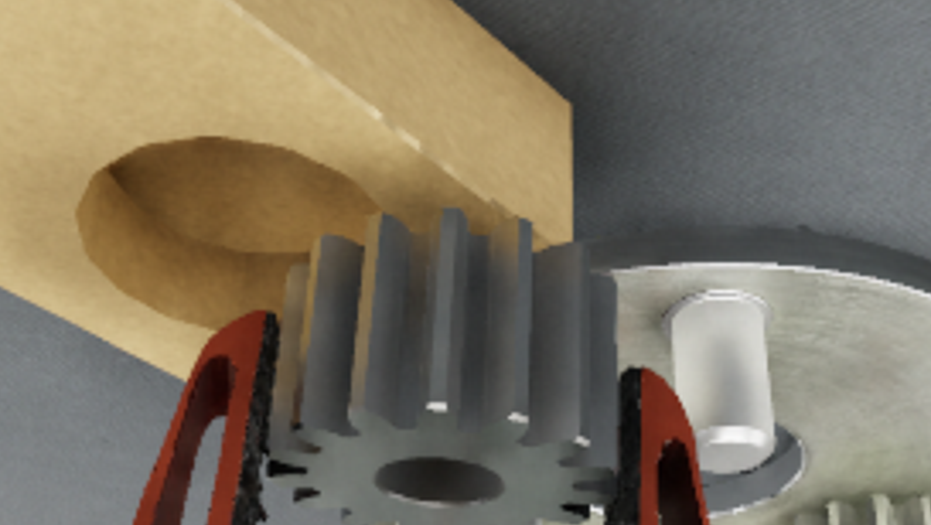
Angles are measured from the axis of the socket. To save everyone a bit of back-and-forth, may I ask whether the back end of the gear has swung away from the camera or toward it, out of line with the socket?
Away

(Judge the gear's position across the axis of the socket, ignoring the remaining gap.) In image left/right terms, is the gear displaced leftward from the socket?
No

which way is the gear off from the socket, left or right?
right

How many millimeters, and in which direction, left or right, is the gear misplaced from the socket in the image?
28.3 mm, right

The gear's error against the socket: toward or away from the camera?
Toward
